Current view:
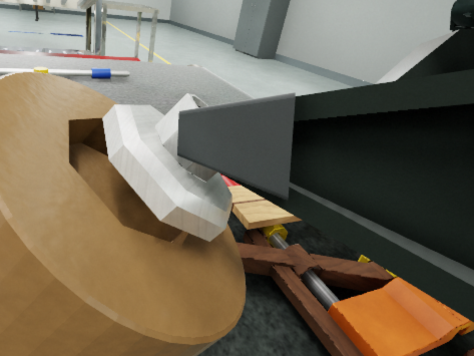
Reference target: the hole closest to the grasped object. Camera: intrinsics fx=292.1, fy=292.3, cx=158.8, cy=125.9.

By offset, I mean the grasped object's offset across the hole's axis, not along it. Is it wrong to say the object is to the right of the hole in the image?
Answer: No

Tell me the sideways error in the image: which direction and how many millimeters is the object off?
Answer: Right, 6.0 mm

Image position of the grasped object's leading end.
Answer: [163, 170]

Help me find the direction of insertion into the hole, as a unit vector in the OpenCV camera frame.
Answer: [-0.65, 0.71, 0.27]

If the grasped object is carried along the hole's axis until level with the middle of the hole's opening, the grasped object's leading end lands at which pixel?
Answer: [146, 187]

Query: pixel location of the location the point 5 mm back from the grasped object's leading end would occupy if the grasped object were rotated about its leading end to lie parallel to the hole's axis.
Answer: [174, 159]

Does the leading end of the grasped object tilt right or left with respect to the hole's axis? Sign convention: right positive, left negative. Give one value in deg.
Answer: -2

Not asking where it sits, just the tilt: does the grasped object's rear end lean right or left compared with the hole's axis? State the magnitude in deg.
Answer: 2 degrees right

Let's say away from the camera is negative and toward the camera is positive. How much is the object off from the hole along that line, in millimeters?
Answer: +2.2 mm

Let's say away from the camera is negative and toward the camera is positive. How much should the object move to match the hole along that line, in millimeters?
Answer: -2.2 mm

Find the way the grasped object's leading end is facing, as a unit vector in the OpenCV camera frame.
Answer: [-0.67, 0.68, 0.28]

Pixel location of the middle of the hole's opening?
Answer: [135, 172]
